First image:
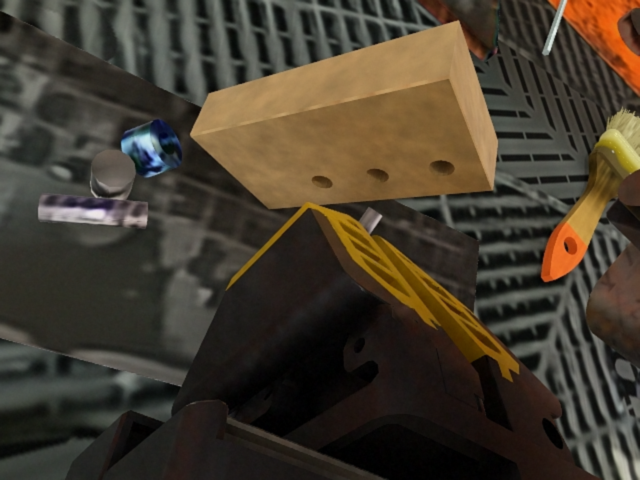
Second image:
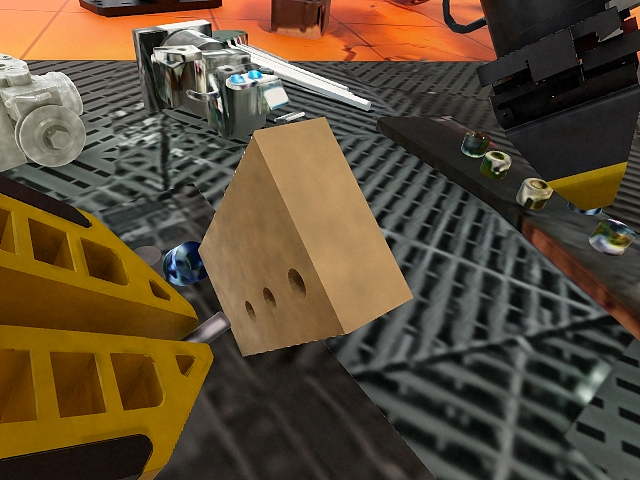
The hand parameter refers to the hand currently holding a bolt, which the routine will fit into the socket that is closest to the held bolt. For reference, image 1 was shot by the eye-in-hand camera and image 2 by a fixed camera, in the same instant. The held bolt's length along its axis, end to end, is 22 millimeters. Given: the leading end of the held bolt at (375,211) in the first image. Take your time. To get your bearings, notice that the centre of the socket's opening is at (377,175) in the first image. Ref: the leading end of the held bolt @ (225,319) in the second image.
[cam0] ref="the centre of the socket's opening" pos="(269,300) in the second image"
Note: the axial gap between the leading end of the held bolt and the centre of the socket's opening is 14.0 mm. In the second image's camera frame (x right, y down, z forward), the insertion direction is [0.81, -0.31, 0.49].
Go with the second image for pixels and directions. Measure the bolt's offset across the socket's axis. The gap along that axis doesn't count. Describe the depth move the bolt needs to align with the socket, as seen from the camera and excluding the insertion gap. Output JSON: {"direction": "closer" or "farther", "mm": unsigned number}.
{"direction": "farther", "mm": 3}
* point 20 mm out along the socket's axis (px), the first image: (364,228)
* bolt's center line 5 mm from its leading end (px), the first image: (366,224)
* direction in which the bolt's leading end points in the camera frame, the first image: [0.56, -0.83, -0.08]
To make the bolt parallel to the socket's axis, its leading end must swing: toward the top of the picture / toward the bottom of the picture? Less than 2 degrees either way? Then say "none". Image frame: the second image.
down
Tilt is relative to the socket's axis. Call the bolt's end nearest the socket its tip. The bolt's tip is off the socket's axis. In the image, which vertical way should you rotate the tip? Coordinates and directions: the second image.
Down
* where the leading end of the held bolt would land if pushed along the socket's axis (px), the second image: (272,298)
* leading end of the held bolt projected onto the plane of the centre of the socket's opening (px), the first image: (383,174)
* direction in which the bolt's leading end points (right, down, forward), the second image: [0.81, -0.59, -0.03]
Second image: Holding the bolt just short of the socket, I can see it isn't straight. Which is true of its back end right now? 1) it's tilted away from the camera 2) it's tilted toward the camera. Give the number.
1
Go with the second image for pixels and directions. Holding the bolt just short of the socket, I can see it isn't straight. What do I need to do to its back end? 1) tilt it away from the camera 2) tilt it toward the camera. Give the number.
2
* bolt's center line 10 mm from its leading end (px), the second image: (193,341)
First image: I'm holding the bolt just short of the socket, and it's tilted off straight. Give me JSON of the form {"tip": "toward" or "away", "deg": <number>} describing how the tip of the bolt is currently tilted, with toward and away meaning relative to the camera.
{"tip": "toward", "deg": 27.6}
